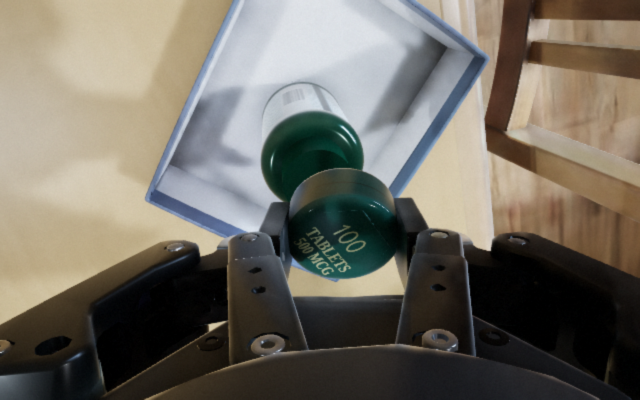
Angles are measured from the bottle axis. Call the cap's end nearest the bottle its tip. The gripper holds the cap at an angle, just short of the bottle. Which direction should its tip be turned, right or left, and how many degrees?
Left, 9 degrees

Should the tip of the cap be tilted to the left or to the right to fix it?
The tip should be tilted to the left.

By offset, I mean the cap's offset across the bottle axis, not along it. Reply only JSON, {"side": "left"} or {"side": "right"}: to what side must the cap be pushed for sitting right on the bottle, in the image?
{"side": "left"}

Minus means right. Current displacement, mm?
-5.9 mm

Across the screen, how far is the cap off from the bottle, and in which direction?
5.9 mm to the right

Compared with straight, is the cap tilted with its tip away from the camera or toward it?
It's tilted with its tip toward the camera.

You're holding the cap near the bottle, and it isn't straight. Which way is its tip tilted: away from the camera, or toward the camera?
toward
